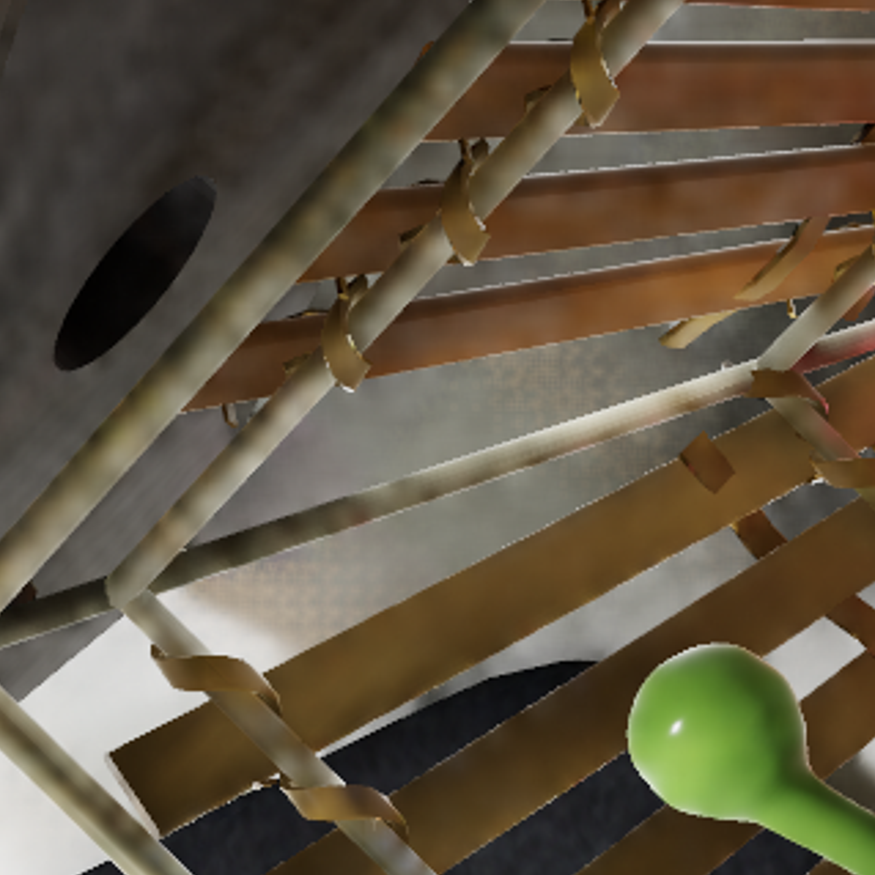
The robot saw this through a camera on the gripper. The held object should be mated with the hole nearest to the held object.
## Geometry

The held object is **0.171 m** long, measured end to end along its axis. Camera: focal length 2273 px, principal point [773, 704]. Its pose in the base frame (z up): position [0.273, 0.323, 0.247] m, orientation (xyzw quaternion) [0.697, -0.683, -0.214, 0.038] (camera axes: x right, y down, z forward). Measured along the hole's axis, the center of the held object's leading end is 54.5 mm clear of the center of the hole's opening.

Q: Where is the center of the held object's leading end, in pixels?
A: [651, 673]

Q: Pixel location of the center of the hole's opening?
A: [136, 275]

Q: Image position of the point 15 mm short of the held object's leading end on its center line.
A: [778, 788]

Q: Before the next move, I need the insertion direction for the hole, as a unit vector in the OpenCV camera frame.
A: [-0.76, -0.65, -0.04]

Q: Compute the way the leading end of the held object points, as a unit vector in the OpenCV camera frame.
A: [-0.73, -0.67, -0.09]

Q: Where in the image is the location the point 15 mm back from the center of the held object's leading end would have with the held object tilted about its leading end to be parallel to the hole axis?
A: [782, 785]

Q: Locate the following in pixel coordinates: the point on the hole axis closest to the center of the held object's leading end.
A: [628, 699]

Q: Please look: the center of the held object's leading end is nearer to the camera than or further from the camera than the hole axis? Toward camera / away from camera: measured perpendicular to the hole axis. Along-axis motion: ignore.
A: further

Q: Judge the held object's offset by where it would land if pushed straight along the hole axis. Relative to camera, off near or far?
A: Far

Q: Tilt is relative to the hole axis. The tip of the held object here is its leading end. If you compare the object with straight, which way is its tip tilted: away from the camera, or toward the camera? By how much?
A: Toward the camera, 3 degrees

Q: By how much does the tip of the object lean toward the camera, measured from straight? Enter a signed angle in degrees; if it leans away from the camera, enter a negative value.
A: 3°

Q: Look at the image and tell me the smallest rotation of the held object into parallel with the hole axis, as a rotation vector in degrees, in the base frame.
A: [-1, 1, 3]

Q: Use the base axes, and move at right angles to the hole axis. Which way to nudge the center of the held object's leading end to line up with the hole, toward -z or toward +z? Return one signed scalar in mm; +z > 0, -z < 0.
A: 5

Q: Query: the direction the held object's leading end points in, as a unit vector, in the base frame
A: [0.68, 0.73, 0.03]

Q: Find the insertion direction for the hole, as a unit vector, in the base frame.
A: [0.65, 0.76, 0.00]

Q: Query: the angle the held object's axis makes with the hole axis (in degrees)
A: 3
